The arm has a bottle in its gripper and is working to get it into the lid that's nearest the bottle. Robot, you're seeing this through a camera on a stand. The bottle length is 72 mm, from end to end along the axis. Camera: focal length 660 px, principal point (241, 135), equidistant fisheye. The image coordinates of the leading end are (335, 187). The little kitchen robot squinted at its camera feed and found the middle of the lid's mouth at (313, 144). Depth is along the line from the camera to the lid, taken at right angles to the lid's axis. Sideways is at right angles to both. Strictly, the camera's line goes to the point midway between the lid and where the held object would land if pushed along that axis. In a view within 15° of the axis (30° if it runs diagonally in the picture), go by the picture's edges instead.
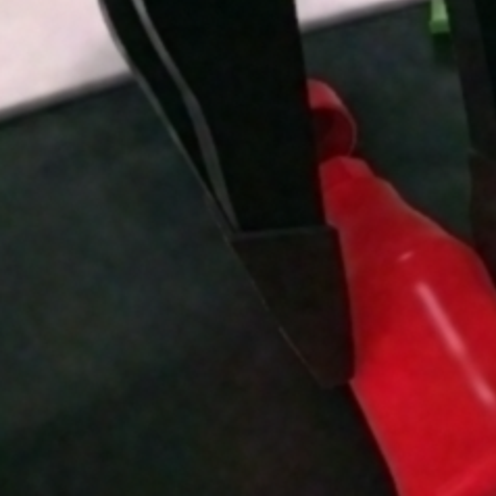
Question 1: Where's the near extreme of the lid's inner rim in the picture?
(296, 116)
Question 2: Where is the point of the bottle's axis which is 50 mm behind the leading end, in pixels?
(451, 384)
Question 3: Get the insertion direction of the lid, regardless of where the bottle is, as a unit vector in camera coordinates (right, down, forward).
[-0.24, -0.52, 0.82]
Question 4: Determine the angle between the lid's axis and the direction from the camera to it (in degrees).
38°
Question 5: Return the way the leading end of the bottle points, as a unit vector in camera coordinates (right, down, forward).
[-0.26, -0.54, 0.80]
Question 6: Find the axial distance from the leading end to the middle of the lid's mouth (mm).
13 mm
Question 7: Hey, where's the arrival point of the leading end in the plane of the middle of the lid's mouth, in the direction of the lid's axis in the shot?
(314, 152)
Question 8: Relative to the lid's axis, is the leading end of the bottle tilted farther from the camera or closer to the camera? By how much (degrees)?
Closer, 2°
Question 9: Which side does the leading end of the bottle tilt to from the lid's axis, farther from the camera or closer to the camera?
Closer
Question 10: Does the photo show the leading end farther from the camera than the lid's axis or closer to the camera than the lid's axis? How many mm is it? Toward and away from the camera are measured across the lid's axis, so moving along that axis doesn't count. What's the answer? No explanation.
Farther, 2 mm
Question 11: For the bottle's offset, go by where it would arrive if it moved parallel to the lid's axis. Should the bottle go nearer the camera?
Yes
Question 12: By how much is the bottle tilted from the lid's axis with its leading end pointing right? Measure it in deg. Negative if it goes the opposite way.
0
